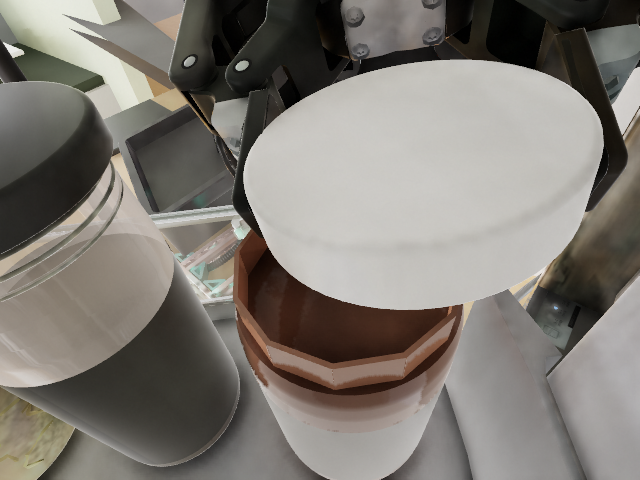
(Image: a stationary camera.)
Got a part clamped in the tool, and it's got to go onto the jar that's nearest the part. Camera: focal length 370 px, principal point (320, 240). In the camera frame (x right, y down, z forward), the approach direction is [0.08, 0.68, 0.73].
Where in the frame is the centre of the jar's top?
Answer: (344, 257)

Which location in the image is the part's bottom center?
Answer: (405, 185)

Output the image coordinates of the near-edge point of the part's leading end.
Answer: (411, 311)

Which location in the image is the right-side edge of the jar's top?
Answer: (465, 262)

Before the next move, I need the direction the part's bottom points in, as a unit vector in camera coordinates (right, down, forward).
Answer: [0.23, 0.70, 0.68]

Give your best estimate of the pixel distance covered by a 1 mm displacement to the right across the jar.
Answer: 3.4

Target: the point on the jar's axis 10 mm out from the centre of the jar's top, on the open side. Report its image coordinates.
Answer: (343, 233)

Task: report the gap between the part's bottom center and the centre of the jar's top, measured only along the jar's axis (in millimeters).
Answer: 22.8 mm

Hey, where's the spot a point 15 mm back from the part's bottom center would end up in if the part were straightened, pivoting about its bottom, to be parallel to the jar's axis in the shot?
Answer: (412, 131)

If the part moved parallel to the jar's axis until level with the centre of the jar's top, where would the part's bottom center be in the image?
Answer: (398, 246)

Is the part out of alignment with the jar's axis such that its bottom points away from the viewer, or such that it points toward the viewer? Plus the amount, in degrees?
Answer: toward, 1.9°

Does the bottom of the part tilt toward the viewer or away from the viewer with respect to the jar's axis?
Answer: toward

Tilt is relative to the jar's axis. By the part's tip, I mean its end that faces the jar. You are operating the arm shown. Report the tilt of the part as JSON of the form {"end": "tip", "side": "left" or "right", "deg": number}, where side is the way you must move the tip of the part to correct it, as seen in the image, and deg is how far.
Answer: {"end": "tip", "side": "left", "deg": 9.0}

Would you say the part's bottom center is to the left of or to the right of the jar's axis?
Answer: right

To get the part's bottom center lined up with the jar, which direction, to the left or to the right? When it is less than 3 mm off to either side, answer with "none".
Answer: left

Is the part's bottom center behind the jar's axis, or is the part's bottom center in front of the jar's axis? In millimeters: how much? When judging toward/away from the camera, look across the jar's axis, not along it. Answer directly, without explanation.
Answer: behind, 4.9 mm

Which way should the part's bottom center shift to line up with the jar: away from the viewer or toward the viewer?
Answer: toward
